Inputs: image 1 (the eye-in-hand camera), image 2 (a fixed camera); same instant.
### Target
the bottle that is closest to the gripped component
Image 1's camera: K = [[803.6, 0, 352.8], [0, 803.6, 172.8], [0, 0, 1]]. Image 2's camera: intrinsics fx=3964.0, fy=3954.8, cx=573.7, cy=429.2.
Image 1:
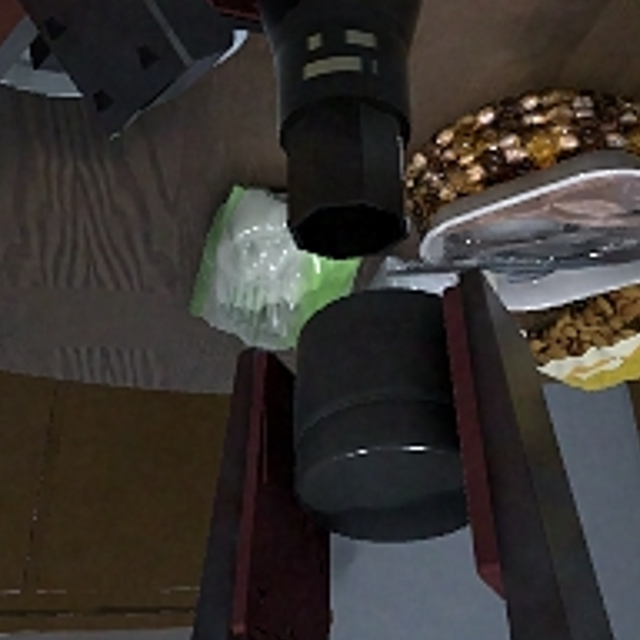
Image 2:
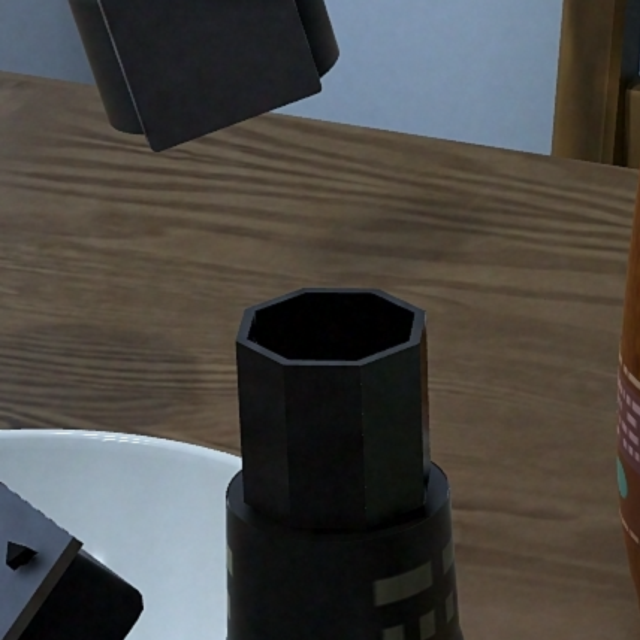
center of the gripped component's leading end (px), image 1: [388, 347]
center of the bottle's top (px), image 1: [349, 232]
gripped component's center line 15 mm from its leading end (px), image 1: [393, 427]
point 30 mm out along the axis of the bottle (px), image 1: [355, 374]
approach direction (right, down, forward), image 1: [-0.04, -0.84, 0.55]
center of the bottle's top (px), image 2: [332, 325]
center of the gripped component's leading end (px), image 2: [223, 84]
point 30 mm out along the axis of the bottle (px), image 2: [324, 112]
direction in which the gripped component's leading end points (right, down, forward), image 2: [0.26, 0.88, 0.40]
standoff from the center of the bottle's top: 30.6 mm
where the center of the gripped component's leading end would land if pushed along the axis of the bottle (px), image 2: [234, 299]
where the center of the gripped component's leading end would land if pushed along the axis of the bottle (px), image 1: [378, 193]

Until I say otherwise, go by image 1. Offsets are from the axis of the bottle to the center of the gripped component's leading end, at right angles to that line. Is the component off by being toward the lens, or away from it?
Toward the lens, 14.7 mm.

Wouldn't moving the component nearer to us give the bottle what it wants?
No

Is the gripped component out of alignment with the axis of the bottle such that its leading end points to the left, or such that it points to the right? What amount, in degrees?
0°

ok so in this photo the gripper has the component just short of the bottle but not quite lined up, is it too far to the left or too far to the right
too far to the right

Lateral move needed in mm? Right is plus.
-6.2 mm

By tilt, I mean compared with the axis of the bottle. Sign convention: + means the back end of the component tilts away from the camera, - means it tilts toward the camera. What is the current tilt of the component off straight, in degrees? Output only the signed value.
-15

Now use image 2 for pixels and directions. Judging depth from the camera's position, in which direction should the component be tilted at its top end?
Toward the camera's position

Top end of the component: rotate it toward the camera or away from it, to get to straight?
Toward

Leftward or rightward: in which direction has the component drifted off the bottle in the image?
Leftward

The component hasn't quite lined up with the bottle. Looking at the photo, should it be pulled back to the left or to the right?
It should be pulled back to the right.
